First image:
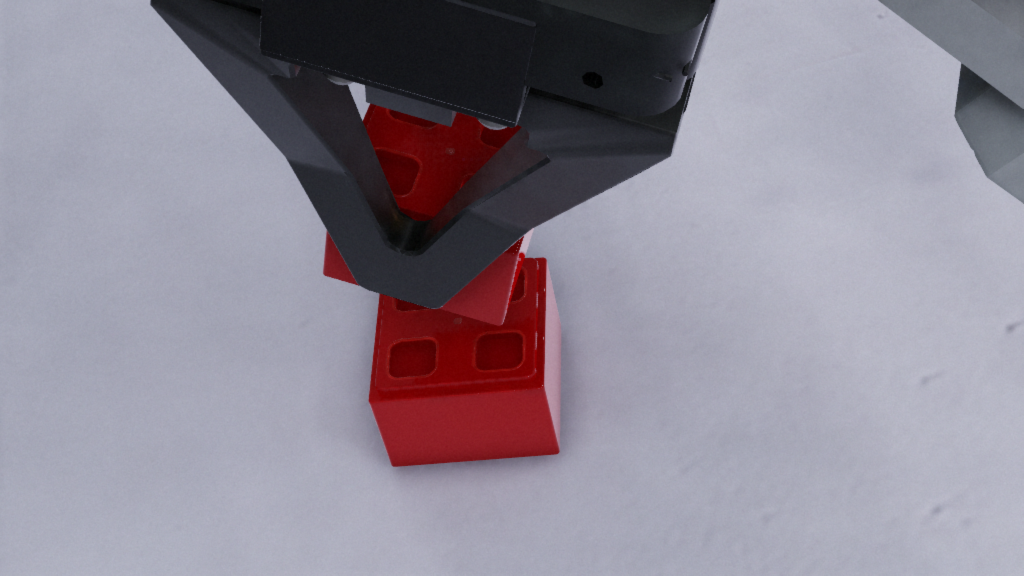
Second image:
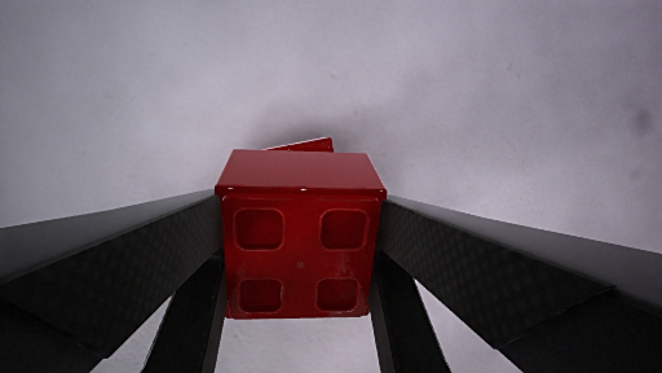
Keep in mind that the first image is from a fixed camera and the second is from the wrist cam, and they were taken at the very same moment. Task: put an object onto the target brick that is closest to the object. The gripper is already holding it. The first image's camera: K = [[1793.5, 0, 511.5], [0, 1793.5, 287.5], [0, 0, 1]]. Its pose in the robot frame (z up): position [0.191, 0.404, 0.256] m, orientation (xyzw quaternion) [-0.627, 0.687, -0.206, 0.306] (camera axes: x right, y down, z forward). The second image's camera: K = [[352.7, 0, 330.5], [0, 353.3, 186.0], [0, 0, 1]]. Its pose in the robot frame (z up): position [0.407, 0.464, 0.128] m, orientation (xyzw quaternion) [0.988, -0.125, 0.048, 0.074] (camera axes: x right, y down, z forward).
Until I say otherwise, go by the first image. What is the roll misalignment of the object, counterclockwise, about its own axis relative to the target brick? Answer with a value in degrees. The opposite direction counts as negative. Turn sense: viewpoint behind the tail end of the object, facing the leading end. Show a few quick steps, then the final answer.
Across its leading end, its midline runs from (349, 208) to (524, 258)
Matched to the target brick, that would run from (345, 223) to (527, 242)
So it's rolled about 13° clockwise
Answer: -13
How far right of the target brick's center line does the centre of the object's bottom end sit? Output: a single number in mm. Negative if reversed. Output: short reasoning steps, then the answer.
Leading end at (436, 233), target brick at (457, 320)
Gap along the axis ≈ 20.7 mm
Pushed straight on, it lands at (459, 312)
Its miss has a component of 3.8 px right
Scale that way ≈ 5.62 px/mm
Offset = 3.8 / 5.62 = 0.7 mm
Answer: 0.7
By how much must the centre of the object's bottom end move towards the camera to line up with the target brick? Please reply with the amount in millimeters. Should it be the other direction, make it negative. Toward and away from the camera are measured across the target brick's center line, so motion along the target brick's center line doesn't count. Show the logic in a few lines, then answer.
Leading end at (436, 233), target brick at (457, 320)
Gap along the axis ≈ 20.7 mm
Pushed straight on, it lands at (459, 312)
Its miss has a component of 7.2 px away from the camera
Scale that way ≈ 4.12 px/mm
Offset = 7.2 / 4.12 = 1.7 mm
Answer: 1.7
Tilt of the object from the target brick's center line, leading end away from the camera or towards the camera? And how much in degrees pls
away, 9°
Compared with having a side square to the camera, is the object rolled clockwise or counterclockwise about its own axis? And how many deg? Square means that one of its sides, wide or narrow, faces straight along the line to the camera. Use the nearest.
clockwise, 9°
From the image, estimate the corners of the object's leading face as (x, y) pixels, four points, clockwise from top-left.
(376, 144), (545, 192), (501, 327), (321, 275)
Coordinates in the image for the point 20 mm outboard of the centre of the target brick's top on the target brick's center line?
(435, 243)
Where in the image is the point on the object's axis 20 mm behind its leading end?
(449, 154)
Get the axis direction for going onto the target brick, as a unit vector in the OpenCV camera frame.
[0.16, 0.67, 0.73]
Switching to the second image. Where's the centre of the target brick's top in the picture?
(291, 197)
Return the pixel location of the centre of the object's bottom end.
(299, 210)
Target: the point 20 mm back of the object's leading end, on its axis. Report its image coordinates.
(300, 261)
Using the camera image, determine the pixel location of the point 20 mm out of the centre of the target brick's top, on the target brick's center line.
(291, 211)
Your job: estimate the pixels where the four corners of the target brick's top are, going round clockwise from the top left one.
(233, 160), (328, 141), (345, 232), (255, 252)
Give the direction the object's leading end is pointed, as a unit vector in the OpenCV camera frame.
[-0.09, -0.43, 0.90]
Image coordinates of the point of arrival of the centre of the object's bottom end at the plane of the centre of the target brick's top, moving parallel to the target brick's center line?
(297, 197)
